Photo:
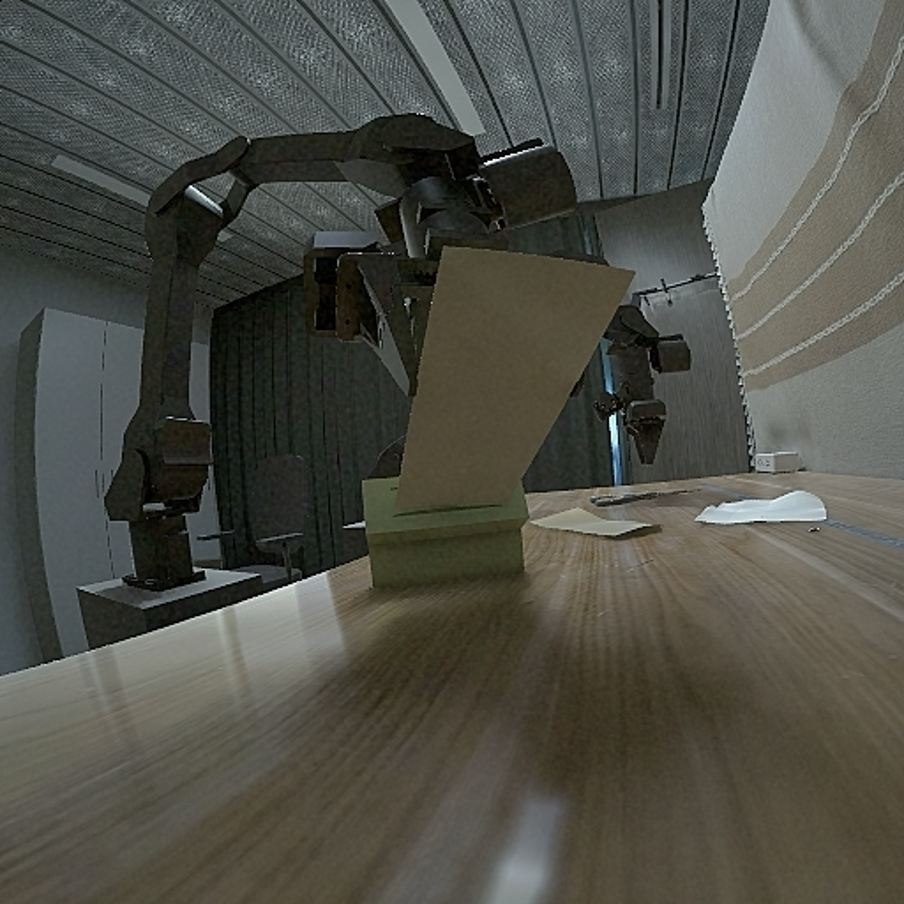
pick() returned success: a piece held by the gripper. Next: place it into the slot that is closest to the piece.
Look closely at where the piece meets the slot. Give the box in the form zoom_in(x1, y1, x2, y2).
zoom_in(300, 250, 710, 660)
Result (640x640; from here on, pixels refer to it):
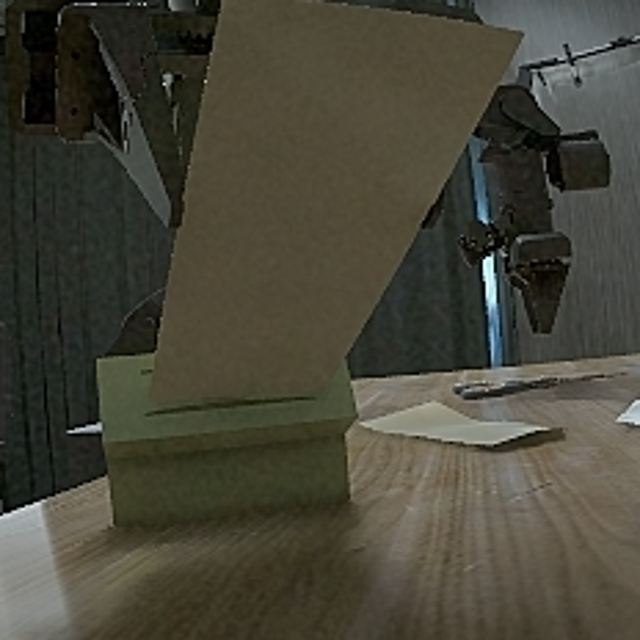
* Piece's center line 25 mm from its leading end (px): (249,369)
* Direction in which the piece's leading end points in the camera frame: [-0.18, 0.56, 0.81]
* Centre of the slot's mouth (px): (235,403)
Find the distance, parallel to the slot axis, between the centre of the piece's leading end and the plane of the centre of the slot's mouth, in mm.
Hard to tell from this far: roughly 4 to 36 mm. A closer look would settle it.
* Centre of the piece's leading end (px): (238,396)
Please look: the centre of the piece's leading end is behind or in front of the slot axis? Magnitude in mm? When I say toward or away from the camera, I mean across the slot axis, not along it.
In front, 0.7 mm
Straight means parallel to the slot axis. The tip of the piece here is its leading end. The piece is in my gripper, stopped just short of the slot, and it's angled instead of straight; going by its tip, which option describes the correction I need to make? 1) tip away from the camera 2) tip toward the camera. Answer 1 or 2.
1
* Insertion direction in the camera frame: [-0.11, 0.47, 0.87]
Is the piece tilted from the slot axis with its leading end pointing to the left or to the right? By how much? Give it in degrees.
Left, 3°
